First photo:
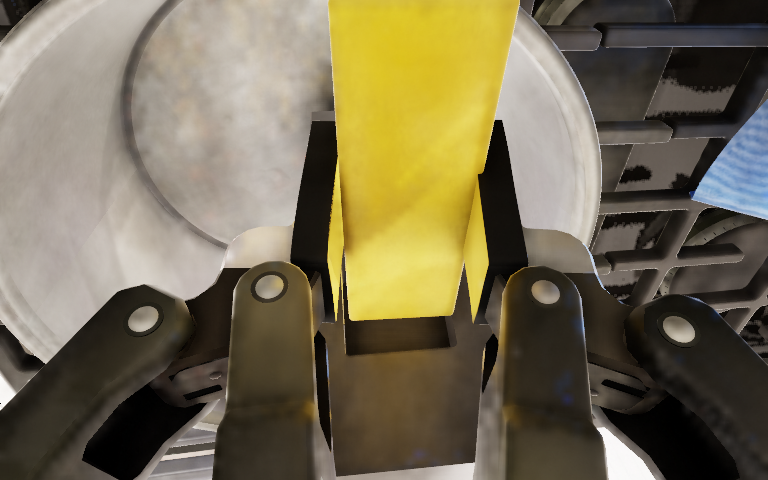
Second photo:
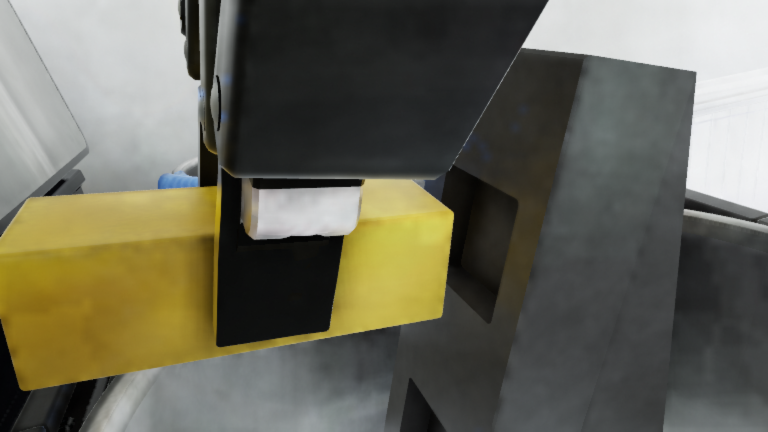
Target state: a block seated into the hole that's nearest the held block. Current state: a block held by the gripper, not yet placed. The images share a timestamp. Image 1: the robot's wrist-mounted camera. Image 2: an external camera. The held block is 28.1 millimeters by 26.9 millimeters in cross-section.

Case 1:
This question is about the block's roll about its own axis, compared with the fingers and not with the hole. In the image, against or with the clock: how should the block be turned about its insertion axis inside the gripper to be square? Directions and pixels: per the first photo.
with the clock
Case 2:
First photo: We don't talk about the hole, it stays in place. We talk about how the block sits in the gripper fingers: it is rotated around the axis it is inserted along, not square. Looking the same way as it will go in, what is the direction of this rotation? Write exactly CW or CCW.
CCW
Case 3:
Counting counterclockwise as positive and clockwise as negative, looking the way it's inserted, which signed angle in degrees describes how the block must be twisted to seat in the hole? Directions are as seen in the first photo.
2°
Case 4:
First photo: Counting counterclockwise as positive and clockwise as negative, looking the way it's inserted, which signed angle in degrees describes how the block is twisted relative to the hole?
-2°
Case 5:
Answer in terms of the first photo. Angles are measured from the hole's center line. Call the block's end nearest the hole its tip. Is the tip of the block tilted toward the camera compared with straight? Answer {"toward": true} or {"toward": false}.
{"toward": true}
